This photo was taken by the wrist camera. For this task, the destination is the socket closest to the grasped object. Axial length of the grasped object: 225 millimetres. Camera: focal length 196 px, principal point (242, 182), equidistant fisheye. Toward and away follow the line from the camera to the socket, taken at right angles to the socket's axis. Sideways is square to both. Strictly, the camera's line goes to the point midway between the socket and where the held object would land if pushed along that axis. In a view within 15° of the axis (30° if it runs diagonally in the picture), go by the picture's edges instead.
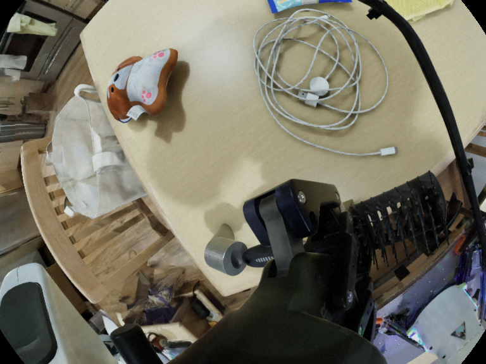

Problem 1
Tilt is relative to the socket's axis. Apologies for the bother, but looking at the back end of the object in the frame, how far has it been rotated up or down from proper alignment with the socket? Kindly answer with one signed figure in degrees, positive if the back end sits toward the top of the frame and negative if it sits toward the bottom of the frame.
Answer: +19.4°
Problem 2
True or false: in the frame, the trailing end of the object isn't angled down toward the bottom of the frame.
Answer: True
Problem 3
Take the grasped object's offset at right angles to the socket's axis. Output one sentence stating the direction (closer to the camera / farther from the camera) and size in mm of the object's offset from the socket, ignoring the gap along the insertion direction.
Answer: The object is 9.3 mm farther from the camera.
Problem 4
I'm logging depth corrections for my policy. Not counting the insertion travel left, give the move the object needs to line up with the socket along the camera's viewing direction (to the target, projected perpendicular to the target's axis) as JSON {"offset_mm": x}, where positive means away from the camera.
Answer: {"offset_mm": -9.3}
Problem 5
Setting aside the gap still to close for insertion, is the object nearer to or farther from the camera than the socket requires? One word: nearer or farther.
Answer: farther
